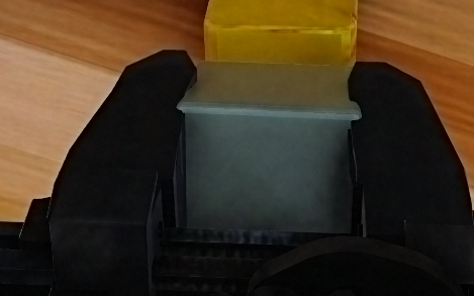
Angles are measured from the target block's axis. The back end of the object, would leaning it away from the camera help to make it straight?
Yes
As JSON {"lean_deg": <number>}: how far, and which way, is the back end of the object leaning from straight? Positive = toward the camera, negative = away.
{"lean_deg": 18}
